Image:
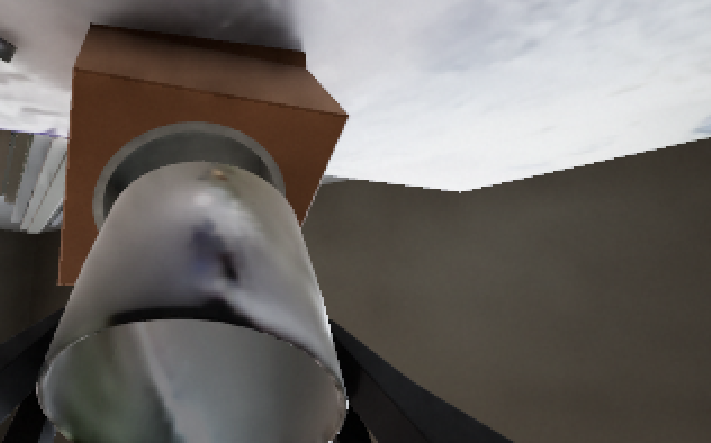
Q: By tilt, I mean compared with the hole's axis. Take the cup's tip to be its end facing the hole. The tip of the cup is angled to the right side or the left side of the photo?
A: It is angled to the right side.

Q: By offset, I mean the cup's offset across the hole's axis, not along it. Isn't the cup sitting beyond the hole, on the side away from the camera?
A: No

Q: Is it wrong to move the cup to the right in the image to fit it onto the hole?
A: Yes

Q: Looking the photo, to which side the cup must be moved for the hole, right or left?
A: Left
